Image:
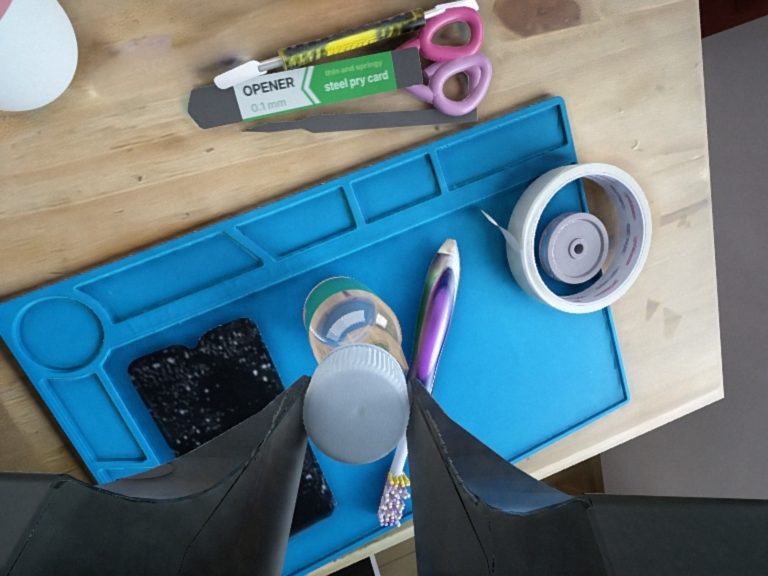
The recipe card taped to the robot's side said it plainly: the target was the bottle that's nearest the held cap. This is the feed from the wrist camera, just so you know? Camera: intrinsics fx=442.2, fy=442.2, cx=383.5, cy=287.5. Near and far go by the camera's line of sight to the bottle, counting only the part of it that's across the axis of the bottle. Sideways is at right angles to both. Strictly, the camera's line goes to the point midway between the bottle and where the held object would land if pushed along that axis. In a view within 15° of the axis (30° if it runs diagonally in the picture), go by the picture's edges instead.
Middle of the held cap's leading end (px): (358, 388)
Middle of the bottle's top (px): (377, 370)
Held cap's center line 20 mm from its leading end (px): (356, 411)
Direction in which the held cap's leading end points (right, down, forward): [-0.02, -0.11, 0.99]
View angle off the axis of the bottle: 26°
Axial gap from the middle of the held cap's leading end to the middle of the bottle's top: 27.1 mm
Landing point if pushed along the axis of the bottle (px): (345, 360)
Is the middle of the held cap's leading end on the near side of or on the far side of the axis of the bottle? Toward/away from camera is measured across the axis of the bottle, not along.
Near side
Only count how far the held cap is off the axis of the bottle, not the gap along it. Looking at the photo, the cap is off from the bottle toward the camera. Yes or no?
Yes
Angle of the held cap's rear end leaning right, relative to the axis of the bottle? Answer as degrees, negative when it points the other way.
-10
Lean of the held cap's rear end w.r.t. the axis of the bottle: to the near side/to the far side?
Near side
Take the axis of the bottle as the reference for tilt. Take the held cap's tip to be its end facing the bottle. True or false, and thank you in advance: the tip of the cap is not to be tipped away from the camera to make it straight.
True
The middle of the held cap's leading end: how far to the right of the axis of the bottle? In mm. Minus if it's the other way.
-9.2
